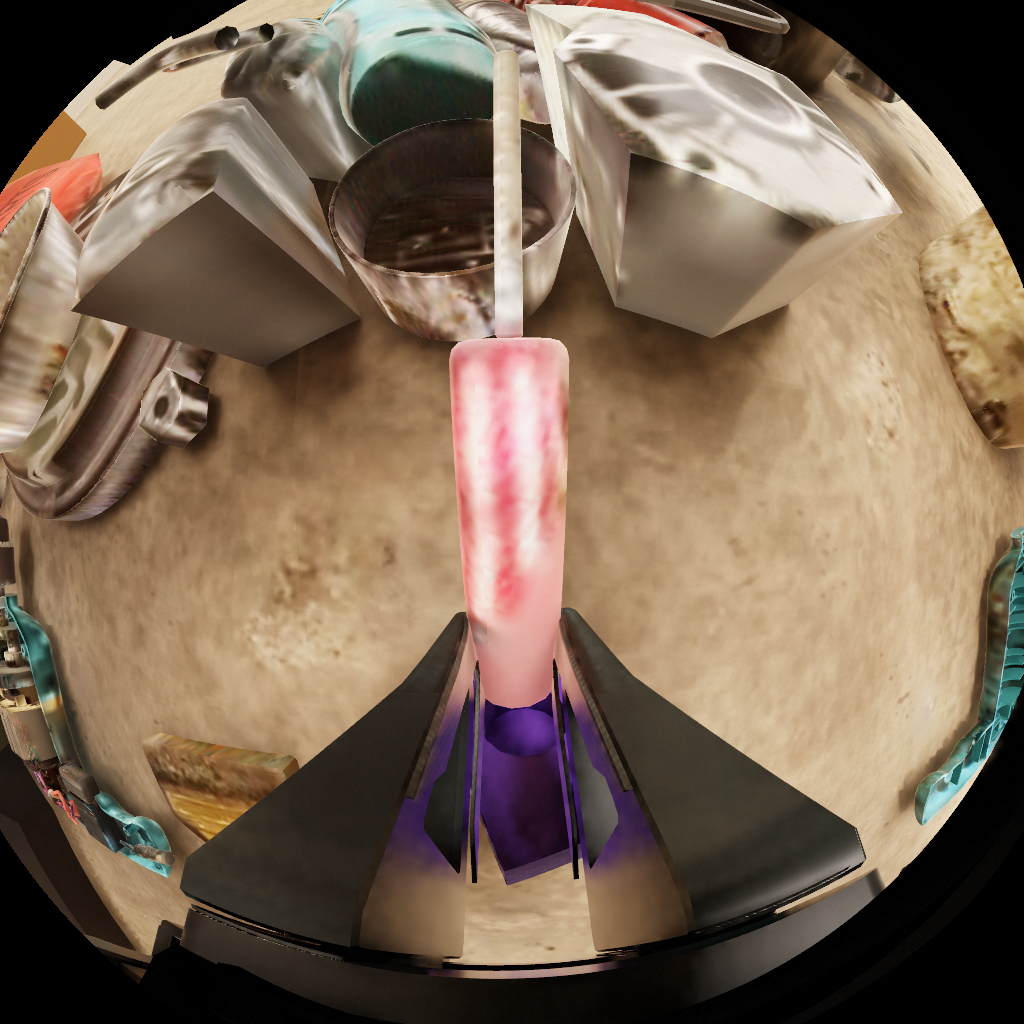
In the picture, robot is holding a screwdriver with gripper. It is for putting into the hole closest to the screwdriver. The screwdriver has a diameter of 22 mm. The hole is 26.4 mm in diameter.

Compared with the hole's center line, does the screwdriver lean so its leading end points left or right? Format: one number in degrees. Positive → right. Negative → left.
-1

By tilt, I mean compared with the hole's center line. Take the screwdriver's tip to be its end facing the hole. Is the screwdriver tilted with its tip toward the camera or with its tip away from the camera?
It's tilted 5° with its tip toward the camera.

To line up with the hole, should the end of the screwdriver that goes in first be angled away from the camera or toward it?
away

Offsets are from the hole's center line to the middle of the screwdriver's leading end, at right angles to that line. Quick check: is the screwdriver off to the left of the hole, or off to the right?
It's off to the left.

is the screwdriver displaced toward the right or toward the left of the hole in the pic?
toward the left

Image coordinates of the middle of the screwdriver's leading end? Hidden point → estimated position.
(515, 682)

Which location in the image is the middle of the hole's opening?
(524, 719)

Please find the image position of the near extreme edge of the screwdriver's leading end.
(515, 712)

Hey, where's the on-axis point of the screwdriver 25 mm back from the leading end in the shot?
(513, 609)

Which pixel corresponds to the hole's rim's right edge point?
(568, 717)

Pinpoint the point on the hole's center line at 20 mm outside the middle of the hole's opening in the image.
(523, 678)

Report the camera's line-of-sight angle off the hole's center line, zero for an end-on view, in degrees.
33

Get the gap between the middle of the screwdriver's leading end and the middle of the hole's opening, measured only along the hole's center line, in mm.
18.3

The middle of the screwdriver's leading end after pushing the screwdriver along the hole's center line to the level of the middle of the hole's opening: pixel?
(516, 719)

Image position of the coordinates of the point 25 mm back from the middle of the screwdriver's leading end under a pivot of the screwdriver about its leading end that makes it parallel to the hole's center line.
(512, 614)

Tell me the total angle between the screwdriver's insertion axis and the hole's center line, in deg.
5
